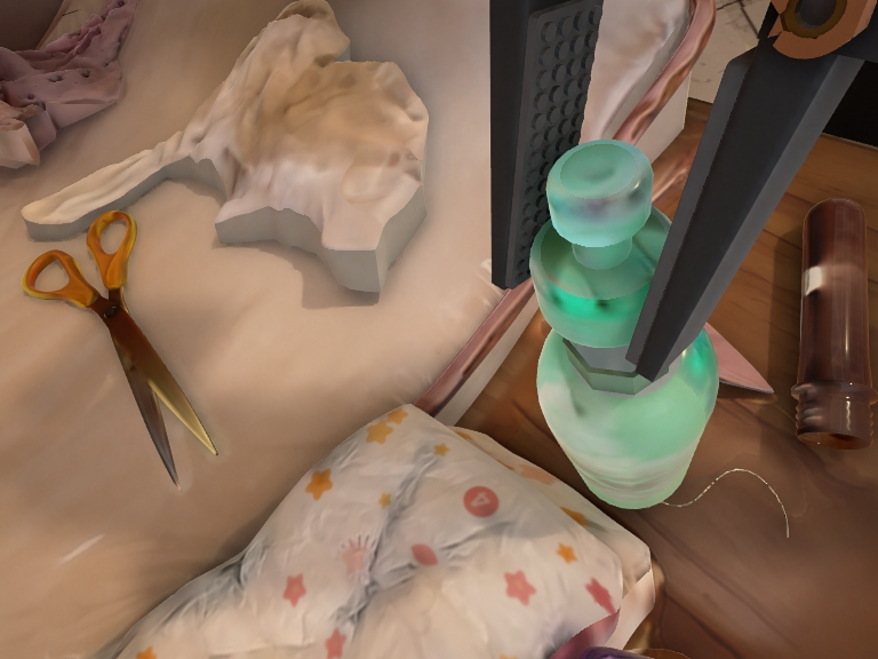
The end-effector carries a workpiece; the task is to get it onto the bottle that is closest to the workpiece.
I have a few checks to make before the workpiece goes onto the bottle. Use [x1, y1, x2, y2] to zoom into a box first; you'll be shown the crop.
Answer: [410, 100, 730, 420]
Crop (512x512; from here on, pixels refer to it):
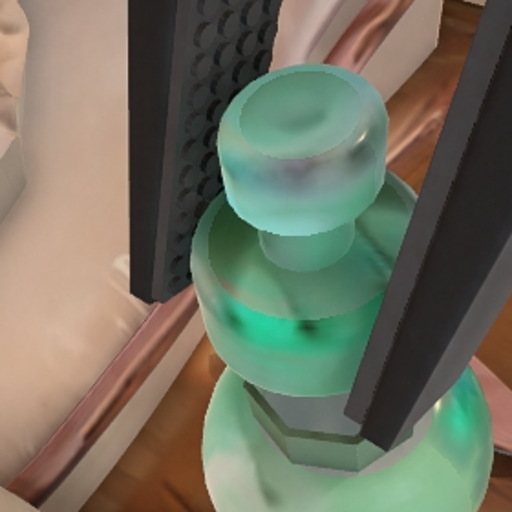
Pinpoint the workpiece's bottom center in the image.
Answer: (310, 303)
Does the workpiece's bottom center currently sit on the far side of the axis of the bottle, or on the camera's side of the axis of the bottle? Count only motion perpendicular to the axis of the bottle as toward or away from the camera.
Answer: far side
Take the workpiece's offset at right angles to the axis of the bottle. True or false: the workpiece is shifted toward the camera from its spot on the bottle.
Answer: False
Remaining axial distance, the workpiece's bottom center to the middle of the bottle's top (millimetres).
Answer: 6.1 mm
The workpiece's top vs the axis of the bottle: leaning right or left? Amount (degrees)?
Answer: 2° right
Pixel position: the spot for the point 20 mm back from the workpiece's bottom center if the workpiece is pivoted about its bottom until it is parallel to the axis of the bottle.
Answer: (300, 236)
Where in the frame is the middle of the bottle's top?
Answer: (330, 364)
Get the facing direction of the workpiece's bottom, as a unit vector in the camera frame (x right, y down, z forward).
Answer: [0.30, 0.46, 0.83]
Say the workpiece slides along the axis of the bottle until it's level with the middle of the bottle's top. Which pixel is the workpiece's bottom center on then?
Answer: (312, 321)
